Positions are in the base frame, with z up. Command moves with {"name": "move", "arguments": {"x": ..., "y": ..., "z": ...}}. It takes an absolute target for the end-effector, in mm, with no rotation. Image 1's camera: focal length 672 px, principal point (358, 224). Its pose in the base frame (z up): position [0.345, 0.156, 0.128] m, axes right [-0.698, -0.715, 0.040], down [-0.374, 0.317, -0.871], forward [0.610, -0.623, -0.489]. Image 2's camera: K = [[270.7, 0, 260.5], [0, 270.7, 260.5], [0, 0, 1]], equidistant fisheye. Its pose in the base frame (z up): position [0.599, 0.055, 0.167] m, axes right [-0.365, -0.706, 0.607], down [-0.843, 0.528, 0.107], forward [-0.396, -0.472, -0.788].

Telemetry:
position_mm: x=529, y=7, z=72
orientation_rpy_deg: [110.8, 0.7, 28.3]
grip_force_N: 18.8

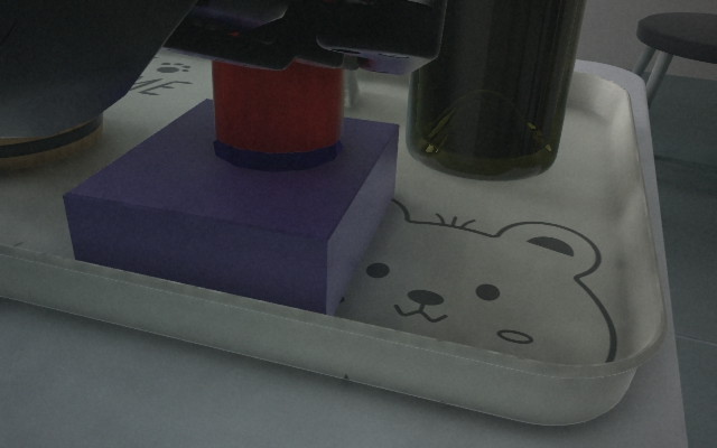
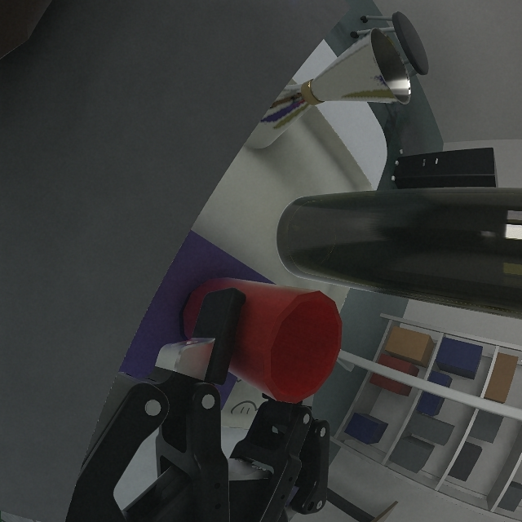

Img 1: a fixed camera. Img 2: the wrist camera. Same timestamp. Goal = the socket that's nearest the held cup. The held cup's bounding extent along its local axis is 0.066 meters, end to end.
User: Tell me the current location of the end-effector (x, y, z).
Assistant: x=529, y=7, z=72

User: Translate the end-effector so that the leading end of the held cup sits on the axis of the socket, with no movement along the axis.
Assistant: {"name": "move", "arguments": {"x": 528, "y": 8, "z": 72}}
